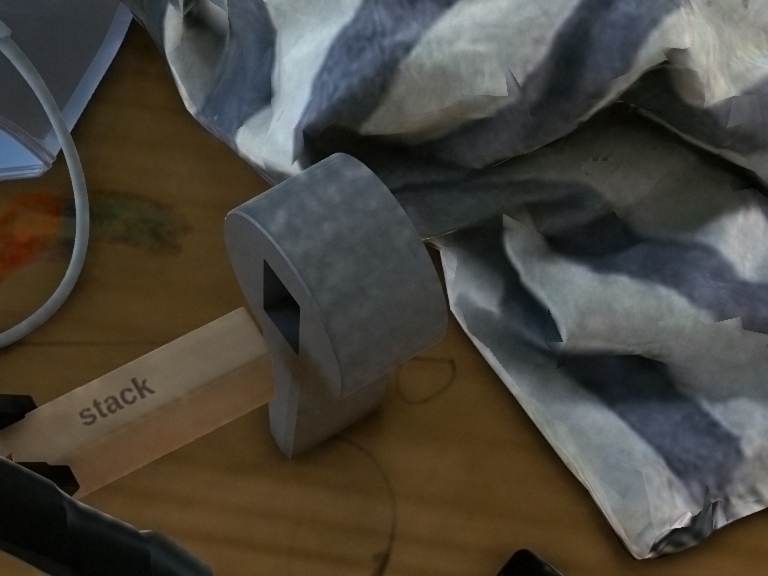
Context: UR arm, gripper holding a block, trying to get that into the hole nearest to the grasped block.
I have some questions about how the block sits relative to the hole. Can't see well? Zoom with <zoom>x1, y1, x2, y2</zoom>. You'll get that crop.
<zoom>20, 190, 370, 540</zoom>
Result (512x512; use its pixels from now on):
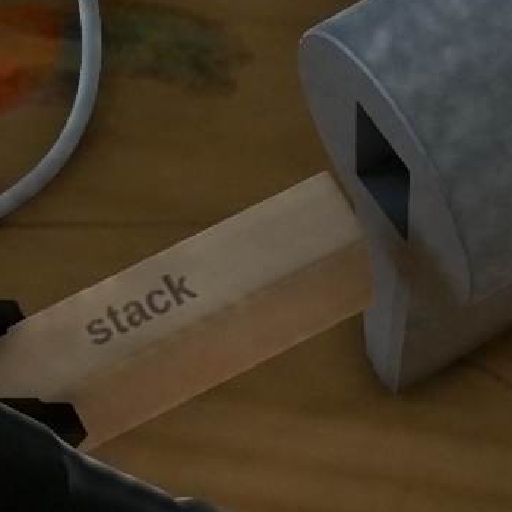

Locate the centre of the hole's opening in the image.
(382, 172)

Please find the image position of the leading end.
(352, 237)

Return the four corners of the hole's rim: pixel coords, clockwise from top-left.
(356, 98), (409, 171), (407, 244), (356, 174)

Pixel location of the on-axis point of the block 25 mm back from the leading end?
(213, 307)

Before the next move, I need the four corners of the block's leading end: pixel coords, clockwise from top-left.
(327, 167), (369, 236), (376, 305), (335, 238)

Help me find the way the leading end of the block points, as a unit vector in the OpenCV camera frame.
[0.87, -0.44, 0.24]

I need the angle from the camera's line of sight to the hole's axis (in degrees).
75

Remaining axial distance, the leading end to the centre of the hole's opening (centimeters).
0.7 cm

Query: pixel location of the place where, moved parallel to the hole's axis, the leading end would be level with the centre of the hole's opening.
(388, 216)

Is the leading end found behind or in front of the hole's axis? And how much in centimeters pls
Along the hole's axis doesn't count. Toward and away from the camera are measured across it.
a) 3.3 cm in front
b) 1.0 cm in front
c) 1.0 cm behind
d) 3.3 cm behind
c

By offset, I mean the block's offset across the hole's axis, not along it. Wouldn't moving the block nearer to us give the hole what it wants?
Yes

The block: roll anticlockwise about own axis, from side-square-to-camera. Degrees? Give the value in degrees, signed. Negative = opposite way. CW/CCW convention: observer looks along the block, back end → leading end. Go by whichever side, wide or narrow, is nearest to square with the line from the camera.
26

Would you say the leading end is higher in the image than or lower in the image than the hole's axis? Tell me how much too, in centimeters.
0.7 cm lower

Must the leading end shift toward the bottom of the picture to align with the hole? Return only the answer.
No

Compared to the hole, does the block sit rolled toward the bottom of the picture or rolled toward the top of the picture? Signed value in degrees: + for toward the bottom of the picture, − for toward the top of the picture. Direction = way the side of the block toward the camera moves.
-2

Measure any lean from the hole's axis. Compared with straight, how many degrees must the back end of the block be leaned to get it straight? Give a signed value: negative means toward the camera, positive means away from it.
-4°

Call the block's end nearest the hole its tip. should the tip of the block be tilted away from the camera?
yes

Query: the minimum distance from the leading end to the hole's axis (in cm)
1.2
